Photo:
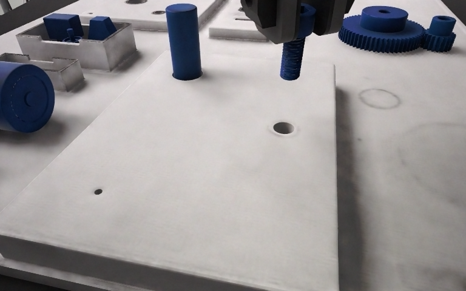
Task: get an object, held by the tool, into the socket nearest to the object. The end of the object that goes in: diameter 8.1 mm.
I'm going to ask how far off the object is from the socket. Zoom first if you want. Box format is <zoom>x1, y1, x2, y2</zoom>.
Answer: <zoom>200, 0, 350, 150</zoom>
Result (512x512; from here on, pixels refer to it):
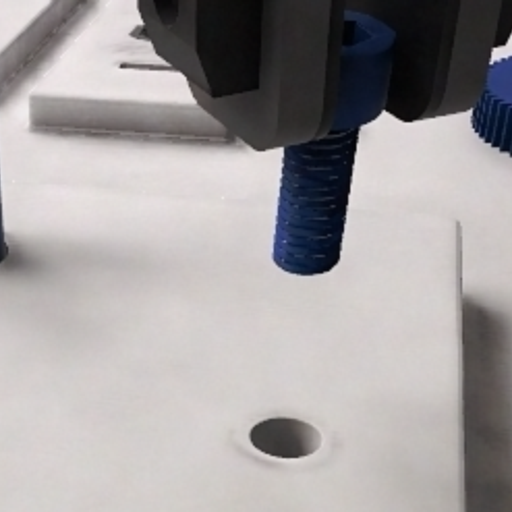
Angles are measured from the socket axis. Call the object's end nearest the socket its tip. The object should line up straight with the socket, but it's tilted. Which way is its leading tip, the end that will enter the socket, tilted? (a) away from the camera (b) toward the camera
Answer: a
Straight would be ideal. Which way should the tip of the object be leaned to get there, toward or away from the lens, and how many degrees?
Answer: Toward the lens, 8°
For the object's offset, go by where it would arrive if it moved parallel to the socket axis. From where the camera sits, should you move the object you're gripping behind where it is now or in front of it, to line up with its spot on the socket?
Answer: In front
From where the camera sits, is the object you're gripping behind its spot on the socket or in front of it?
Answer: Behind
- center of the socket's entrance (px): x=286, y=436
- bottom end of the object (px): x=305, y=259
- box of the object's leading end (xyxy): [272, 240, 339, 278]
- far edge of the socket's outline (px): x=288, y=417
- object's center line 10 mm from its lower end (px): x=315, y=185
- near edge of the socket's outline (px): x=284, y=457
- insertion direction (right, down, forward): [0.01, 0.80, 0.60]
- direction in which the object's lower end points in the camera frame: [0.01, 0.71, 0.71]
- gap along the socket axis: 20.2 mm
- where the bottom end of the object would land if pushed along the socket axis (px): x=292, y=399
